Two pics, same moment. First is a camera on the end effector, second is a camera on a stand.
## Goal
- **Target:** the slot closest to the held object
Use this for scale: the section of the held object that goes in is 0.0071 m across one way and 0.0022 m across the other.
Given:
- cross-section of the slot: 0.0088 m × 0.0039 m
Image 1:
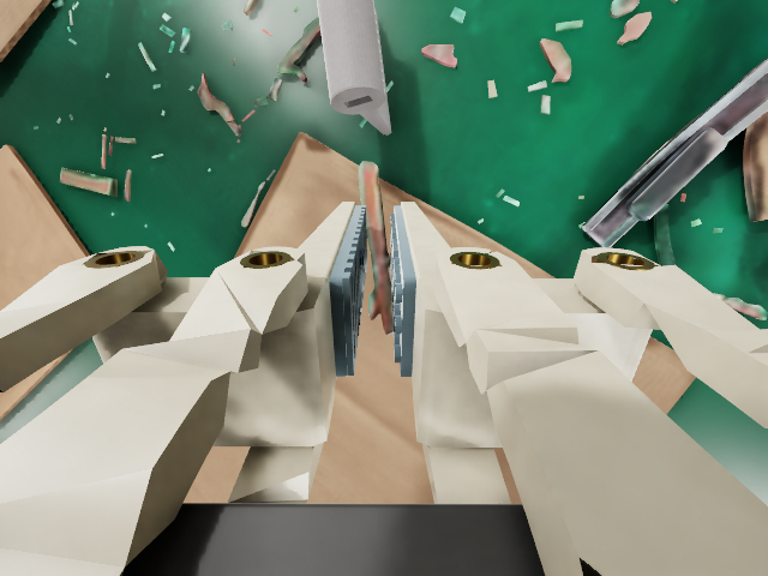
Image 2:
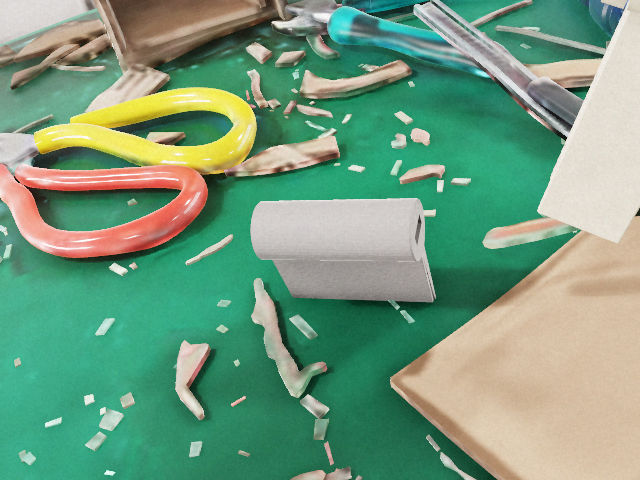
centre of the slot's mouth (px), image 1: (358, 101)
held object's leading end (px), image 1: (366, 161)
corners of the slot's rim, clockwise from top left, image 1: (343, 103), (368, 95), (373, 100), (348, 108)
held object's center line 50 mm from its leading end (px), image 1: (385, 308)
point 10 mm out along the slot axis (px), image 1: (362, 133)
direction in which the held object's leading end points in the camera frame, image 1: [-0.12, -0.97, 0.20]
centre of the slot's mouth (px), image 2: (418, 230)
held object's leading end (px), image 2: (483, 241)
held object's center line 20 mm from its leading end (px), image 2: (557, 224)
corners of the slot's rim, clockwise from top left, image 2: (419, 213), (421, 222), (417, 246), (414, 237)
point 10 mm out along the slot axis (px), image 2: (454, 229)
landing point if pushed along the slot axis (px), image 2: (419, 241)
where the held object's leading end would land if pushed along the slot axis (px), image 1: (359, 107)

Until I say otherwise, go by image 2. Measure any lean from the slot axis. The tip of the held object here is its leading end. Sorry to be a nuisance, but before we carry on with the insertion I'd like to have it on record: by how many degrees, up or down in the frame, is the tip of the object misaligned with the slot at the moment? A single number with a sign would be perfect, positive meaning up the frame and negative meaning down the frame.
-12.6°

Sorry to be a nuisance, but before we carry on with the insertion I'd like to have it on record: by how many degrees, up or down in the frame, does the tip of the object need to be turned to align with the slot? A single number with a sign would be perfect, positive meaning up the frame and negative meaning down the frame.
+12.6°

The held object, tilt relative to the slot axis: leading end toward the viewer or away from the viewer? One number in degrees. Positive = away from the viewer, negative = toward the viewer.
+7.8

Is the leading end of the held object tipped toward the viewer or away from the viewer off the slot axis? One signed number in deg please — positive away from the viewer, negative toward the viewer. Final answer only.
+7.8

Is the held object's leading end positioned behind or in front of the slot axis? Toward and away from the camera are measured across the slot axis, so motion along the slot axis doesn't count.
behind

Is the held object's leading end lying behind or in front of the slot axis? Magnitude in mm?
behind, 2.1 mm

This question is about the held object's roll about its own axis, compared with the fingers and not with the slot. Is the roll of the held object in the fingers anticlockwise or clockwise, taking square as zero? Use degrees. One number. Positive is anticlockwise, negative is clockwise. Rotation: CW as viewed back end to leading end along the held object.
+10.3

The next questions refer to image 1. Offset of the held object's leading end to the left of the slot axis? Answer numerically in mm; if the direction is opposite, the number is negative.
-0.2

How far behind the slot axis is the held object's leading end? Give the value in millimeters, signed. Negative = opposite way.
+3.8

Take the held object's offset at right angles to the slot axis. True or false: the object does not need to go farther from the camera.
True
